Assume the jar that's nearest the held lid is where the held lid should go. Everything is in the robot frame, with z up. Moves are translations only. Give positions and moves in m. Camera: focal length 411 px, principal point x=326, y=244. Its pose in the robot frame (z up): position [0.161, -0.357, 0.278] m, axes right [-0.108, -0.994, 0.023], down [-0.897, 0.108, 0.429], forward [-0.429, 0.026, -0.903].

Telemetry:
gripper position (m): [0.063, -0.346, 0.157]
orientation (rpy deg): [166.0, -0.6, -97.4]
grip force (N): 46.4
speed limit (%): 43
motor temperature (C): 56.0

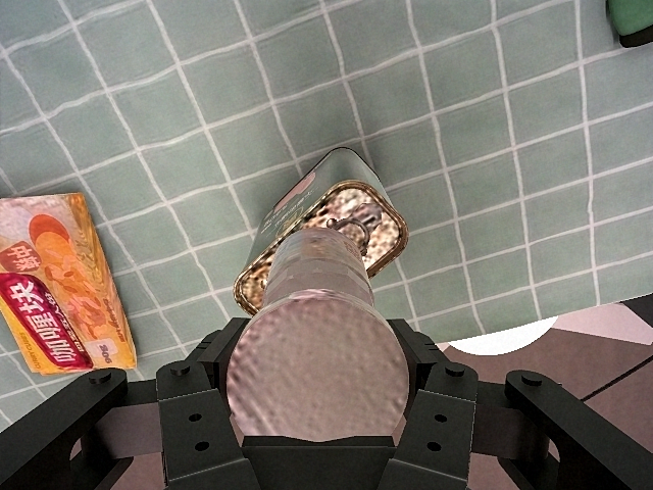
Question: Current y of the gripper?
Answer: -0.346
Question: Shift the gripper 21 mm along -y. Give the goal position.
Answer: [0.063, -0.367, 0.157]
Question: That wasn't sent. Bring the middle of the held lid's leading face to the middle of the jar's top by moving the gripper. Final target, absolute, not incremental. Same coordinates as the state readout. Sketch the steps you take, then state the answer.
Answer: Now at [0.063, -0.346, 0.157]
Move by [-0.010, 0.001, -0.041]
x: 0.063 - 0.010 = 0.053
y: -0.346 + 0.001 = -0.345
z: 0.157 - 0.041 = 0.116
=> [0.053, -0.345, 0.116]
